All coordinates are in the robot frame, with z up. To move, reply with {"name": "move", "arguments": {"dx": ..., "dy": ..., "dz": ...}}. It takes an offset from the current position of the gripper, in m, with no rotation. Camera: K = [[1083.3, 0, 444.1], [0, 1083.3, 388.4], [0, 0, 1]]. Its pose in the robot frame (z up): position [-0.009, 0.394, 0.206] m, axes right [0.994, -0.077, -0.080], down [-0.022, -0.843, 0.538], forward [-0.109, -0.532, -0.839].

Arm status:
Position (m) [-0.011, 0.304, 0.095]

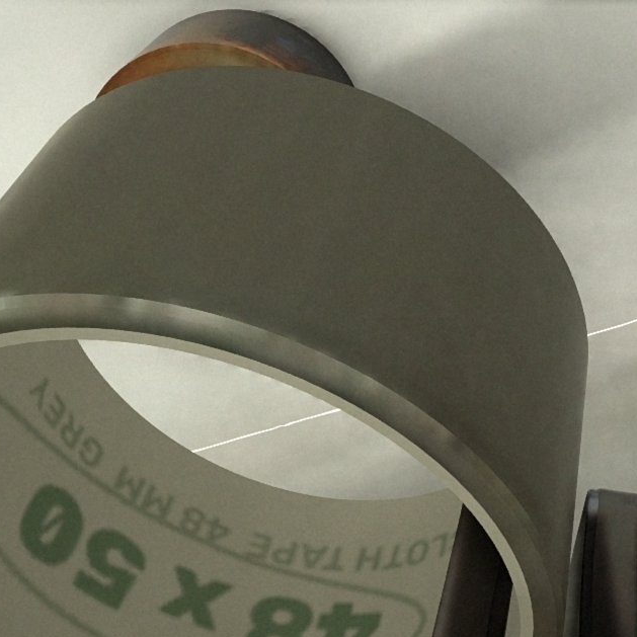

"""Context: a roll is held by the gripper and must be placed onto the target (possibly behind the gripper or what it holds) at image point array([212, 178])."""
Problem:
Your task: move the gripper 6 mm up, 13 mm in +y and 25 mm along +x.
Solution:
{"name": "move", "arguments": {"dx": 0.025, "dy": 0.013, "dz": 0.006}}

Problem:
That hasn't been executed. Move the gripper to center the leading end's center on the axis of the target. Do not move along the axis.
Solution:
{"name": "move", "arguments": {"dx": -0.022, "dy": 0.011, "dz": 0.000}}
